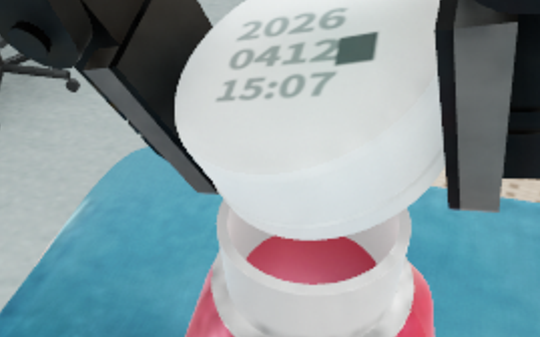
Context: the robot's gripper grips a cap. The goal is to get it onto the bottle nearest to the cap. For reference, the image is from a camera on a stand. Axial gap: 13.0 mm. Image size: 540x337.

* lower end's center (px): (325, 132)
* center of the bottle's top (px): (311, 215)
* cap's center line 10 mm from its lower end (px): (308, 90)
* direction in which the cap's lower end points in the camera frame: [0.40, 0.48, 0.78]
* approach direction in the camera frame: [0.09, 0.70, 0.71]
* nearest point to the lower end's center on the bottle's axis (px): (312, 157)
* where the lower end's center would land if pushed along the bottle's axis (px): (322, 190)
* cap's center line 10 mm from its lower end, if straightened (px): (328, 77)
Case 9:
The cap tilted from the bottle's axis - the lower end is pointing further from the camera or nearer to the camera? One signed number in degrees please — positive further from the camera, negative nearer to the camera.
15
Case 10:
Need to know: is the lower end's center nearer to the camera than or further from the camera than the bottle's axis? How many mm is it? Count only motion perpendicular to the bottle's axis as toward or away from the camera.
6.7 mm further
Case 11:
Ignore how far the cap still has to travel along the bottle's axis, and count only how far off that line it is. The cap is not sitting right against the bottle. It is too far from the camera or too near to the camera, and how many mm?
Too far from the camera, by 6.7 mm.
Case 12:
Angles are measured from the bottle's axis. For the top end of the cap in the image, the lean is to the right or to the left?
left
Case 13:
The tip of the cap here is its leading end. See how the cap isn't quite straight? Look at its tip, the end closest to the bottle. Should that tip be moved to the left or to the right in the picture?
Left
